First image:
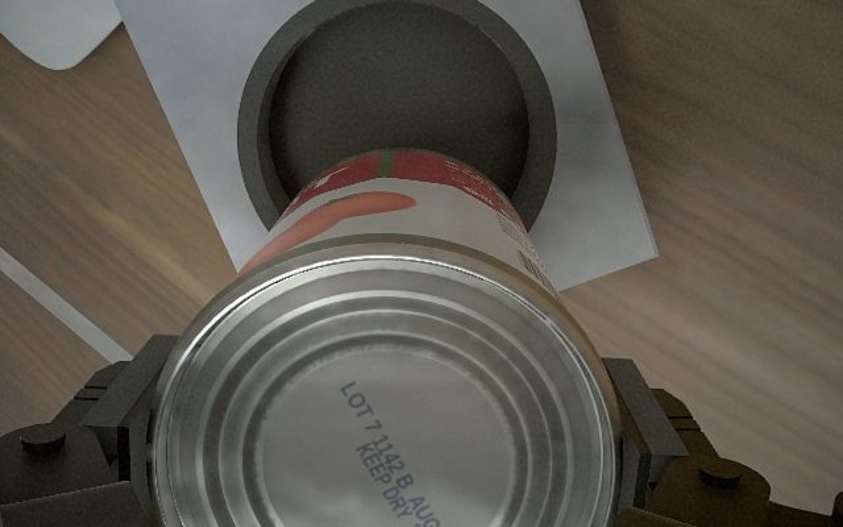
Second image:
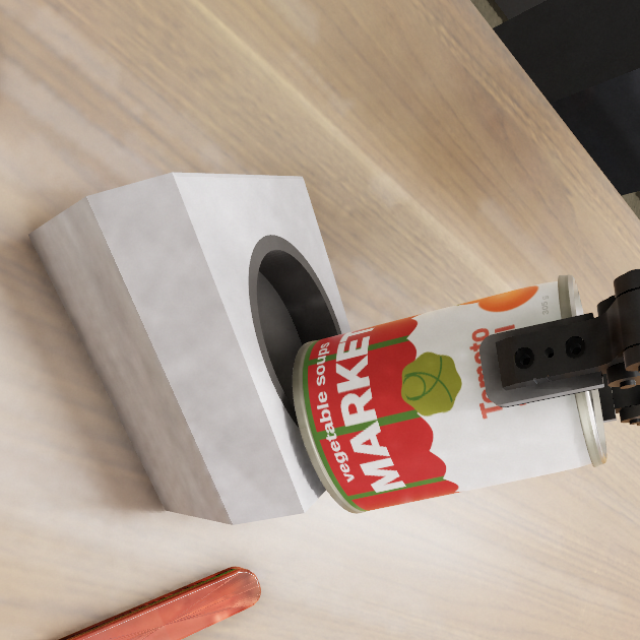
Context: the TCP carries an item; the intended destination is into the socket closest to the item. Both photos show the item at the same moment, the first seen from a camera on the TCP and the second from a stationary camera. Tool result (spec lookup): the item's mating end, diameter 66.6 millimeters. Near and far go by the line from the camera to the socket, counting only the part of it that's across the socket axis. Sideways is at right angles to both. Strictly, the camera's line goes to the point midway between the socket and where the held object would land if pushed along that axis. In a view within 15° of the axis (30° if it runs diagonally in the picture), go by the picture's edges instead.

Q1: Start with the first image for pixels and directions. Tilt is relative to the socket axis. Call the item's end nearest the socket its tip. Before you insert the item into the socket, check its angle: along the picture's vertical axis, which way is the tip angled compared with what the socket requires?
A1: Down

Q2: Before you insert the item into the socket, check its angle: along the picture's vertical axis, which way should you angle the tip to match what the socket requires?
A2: Up

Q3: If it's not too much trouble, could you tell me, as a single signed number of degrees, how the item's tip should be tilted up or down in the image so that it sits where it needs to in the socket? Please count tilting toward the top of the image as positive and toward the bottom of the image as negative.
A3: +2°

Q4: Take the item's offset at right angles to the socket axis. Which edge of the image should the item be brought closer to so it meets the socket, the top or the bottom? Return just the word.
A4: top

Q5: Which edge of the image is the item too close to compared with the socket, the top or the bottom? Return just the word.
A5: bottom

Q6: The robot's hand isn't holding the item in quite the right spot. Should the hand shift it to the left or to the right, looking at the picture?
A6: It should shift it to the left.

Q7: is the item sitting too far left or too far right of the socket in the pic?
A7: too far right

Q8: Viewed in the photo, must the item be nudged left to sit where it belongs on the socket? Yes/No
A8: Yes
